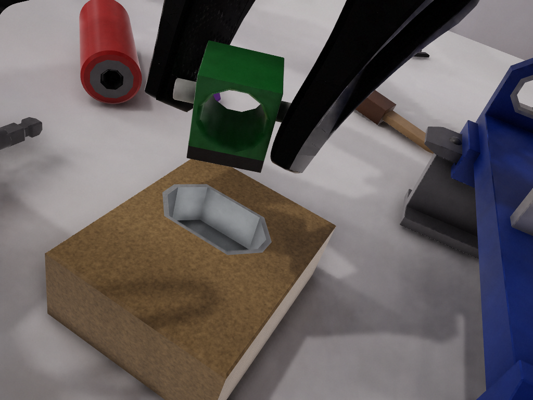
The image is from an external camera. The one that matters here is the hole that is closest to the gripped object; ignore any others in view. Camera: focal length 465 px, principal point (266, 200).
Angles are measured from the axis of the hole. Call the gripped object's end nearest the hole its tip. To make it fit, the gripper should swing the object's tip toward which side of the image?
Left
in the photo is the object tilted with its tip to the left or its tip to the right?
right
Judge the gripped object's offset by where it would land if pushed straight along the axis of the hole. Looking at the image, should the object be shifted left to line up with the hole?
No
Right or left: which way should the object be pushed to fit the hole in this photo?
It should be pushed to the right.
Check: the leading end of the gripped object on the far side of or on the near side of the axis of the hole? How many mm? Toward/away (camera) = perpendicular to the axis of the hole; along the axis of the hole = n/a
Far side, 0.8 mm
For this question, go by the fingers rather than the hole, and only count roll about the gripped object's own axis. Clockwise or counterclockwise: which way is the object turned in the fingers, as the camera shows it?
counterclockwise
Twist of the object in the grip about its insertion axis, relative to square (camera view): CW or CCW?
CCW
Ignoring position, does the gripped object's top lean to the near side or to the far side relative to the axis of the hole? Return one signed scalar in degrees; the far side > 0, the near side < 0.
-5
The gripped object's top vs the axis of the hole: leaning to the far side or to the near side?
Near side
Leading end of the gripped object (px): (227, 145)
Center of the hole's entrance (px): (216, 216)
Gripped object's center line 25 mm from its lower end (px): (242, 73)
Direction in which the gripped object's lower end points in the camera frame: [-0.22, 0.70, 0.68]
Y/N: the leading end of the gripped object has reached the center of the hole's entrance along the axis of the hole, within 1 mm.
No
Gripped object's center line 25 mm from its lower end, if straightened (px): (246, 70)
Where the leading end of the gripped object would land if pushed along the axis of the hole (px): (210, 213)
